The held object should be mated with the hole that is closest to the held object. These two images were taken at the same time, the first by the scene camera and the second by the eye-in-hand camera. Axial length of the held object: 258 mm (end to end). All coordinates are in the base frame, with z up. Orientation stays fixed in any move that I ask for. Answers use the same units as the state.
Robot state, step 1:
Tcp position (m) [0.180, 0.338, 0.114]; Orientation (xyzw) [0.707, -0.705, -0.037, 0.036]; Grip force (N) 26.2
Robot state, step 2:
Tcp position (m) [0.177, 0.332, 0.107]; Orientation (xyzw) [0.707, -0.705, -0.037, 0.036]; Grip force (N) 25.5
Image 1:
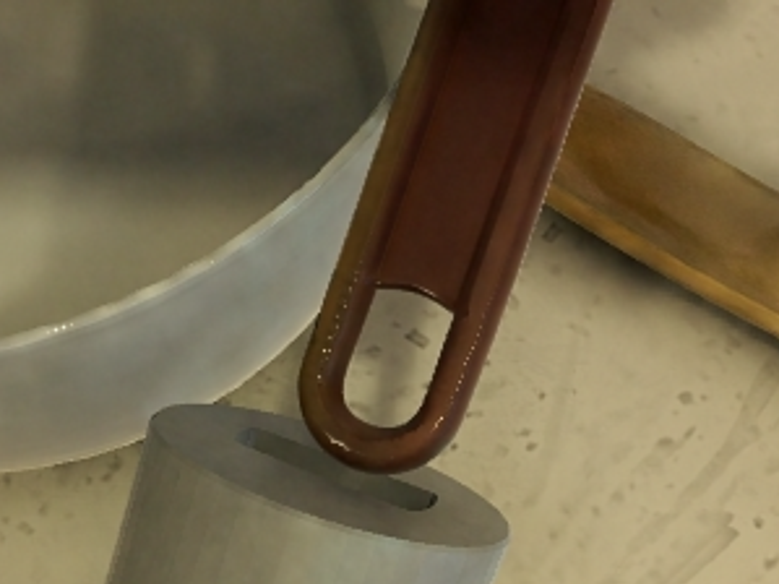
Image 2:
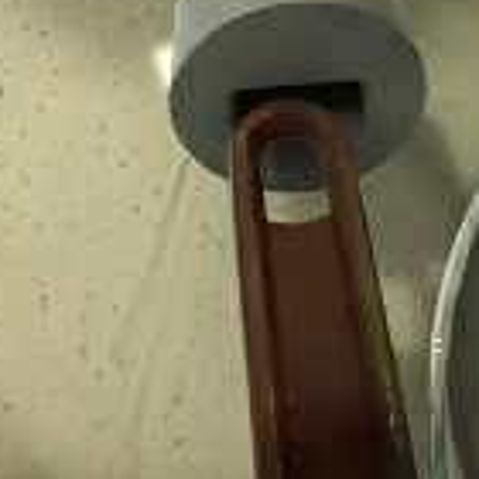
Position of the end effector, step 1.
[0.180, 0.338, 0.114]
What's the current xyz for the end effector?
[0.177, 0.332, 0.107]
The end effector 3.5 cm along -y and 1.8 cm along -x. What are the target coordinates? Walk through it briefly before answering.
Now at [0.177, 0.332, 0.107]
Move by [-0.018, -0.035, 0.000]
x: 0.177 - 0.018 = 0.159
y: 0.332 - 0.035 = 0.297
z: 0.107 + 0.000 = 0.107
Final answer: [0.159, 0.297, 0.107]
